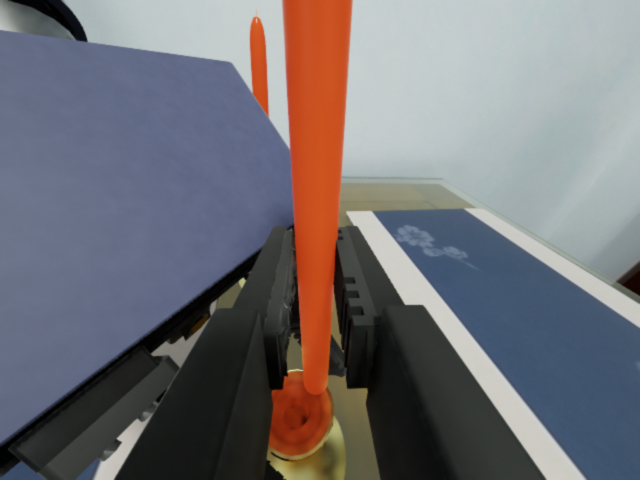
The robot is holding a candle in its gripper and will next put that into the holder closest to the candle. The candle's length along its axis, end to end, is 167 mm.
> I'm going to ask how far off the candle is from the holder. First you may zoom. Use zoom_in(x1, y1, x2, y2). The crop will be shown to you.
zoom_in(220, 260, 440, 480)
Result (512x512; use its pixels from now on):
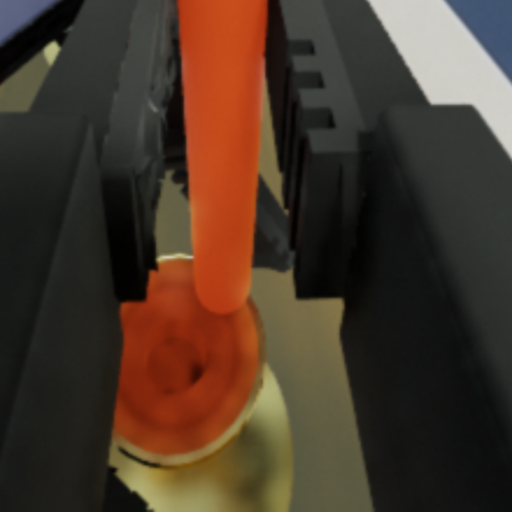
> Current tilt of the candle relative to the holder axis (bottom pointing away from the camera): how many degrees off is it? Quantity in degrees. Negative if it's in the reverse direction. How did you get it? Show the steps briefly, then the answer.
If it were straight, the candle would be seen about 24° from end-on
It's seen about 22° from end-on
Its rear end leans 24 - 22 = 2° closer to the camera, so its bottom points farther from the camera
=> 2
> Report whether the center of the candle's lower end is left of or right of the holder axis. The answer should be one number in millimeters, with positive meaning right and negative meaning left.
7.7
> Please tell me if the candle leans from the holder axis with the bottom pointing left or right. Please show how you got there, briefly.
Bottom at (222, 284)
50 mm back along its center line: (223, 144)
If it were straight, that would be at (247, 138)
The difference has a component of 23.8 px left
At about 6.4 px/mm, that's 23.8 / 6.4 = 3.7 mm
Its rear end leans asin(3.7 / 50) = 4° that way, so its bottom points right
=> Right
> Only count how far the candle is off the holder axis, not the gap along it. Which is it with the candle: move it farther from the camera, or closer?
Move it closer to the camera, 11.7 mm.
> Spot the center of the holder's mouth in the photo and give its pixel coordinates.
(176, 344)
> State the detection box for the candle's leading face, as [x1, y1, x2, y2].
[195, 256, 249, 315]
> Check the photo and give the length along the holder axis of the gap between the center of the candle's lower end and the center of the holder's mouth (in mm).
0.5 mm
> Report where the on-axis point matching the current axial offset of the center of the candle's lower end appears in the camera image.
(176, 343)
